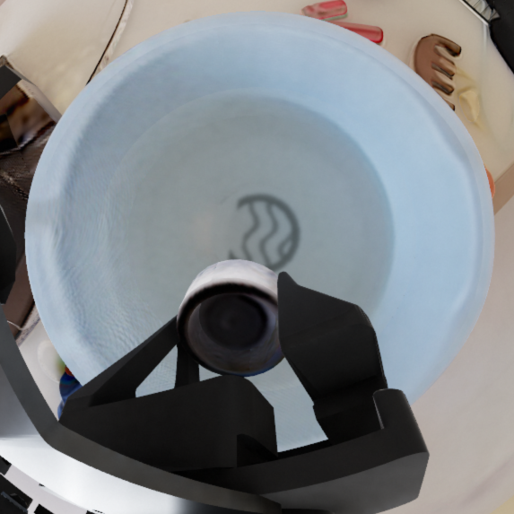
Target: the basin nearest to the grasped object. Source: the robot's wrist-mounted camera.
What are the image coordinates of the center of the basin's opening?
(250, 251)
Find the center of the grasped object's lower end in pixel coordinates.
(238, 311)
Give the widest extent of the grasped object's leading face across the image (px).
108
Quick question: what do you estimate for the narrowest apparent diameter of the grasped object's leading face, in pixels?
94
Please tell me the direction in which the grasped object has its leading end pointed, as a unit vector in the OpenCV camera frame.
[0.05, -0.36, 0.93]
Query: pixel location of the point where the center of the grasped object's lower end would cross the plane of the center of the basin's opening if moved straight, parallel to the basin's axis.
(239, 307)
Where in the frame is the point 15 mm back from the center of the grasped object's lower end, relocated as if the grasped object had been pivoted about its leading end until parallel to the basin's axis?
(236, 321)
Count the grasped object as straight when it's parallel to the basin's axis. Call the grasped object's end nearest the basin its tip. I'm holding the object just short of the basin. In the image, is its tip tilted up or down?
Up
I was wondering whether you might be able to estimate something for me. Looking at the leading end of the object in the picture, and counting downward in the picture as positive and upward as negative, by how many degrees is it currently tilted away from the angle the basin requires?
-11°
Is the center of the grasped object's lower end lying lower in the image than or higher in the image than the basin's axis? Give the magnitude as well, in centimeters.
2.98 cm lower
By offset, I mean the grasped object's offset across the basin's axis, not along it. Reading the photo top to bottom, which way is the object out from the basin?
Toward the bottom
